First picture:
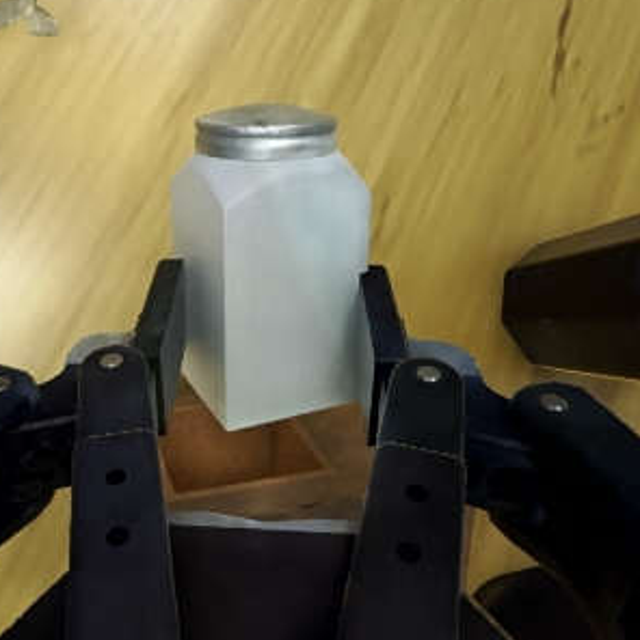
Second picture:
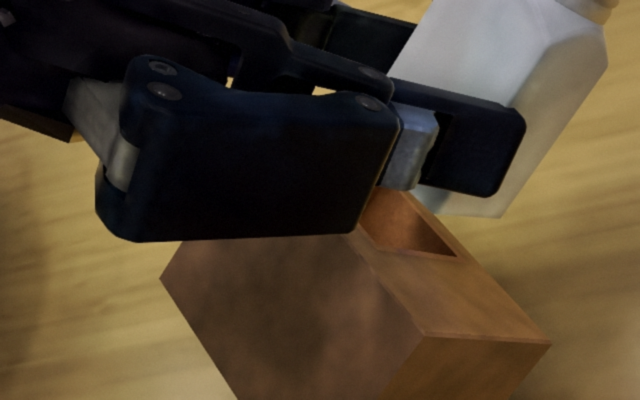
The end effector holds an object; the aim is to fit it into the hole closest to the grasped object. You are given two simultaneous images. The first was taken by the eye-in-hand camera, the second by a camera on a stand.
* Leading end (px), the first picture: [264, 383]
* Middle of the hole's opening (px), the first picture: [229, 440]
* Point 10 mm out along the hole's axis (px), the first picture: [230, 405]
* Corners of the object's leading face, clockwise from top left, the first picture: [176, 367], [293, 344], [362, 401], [226, 433]
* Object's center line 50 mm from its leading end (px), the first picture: [265, 185]
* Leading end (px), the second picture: [425, 178]
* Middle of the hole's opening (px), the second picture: [382, 209]
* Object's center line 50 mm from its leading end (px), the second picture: [531, 18]
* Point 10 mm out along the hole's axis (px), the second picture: [402, 180]
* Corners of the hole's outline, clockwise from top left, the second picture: [305, 160], [386, 178], [458, 257], [377, 244]
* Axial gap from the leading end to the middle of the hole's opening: 16 mm
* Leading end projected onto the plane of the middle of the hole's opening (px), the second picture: [391, 225]
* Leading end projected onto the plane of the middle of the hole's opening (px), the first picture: [262, 442]
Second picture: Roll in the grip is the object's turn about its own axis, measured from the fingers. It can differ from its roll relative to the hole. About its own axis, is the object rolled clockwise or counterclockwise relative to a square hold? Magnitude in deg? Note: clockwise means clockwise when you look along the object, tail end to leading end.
Counterclockwise, 27°
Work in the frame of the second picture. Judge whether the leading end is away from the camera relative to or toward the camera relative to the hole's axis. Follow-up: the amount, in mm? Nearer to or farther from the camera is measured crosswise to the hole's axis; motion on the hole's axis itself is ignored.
Toward, 7 mm
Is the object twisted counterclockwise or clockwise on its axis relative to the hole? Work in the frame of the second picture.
Counterclockwise
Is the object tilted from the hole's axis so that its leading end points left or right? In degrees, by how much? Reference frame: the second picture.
Right, 2°
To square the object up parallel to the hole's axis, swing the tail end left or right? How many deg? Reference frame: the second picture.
Right, 2°
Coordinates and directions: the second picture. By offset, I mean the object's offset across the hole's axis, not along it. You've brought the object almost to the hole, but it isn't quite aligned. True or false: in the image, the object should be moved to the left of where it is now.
True
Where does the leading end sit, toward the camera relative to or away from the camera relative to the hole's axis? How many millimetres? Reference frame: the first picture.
0 mm
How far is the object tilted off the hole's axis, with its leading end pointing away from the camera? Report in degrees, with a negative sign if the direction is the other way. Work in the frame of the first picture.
1
